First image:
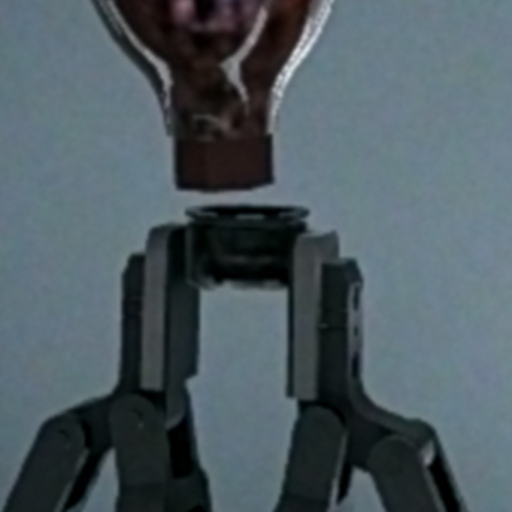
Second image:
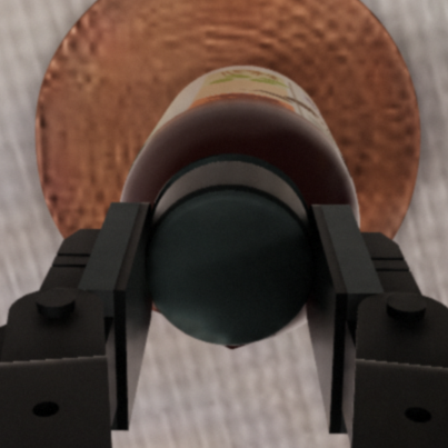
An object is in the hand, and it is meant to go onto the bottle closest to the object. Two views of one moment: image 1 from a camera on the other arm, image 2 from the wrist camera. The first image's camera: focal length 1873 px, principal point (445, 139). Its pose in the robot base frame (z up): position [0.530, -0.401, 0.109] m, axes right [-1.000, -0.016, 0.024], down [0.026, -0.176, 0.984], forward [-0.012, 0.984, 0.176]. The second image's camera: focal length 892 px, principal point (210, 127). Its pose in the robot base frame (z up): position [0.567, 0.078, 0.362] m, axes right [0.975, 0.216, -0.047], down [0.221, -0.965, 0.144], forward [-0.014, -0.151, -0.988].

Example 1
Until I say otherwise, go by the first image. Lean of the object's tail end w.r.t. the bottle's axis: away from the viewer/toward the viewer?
toward
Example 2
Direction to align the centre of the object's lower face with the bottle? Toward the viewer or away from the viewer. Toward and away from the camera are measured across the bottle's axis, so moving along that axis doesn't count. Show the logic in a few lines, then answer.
The first image: leading end at (247, 209), bottle at (224, 183)
The second image: leading end at (230, 230), bottle at (233, 291)
Let g be the gap along the axis, d the offset away from the first image's camera, and s the offset to the right in the first image
s ≈ 5.1 mm
In the first image it looks 6.6 mm out along the axis: 0.98 g - 0.19 d = 6.6
In the second image it looks -10.8 mm out along the axis: 0.32 g - 0.91 d - 0.25 s = -10.8
Solving: g = 9.4 mm, d = 13.8 mm
Final answer: toward
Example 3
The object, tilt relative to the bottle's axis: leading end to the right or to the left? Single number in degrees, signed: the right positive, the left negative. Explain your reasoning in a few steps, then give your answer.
Leading end at (247, 209)
10 mm back along its center line: (247, 251)
If it were straight, that would be at (249, 250)
The difference has a component of 2.2 px to the left
At about 4.21 px/mm, that's 2.2 / 4.21 = 0.5 mm
Its tail end leans asin(0.5 / 10) = 3° that way, so its leading end points to the right
Final answer: 3
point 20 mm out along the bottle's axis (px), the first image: (227, 267)
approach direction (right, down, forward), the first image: [-0.02, -0.98, -0.18]
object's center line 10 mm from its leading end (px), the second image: (229, 252)
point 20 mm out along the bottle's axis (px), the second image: (231, 328)
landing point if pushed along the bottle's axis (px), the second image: (231, 218)
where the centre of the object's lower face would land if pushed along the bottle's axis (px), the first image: (245, 170)
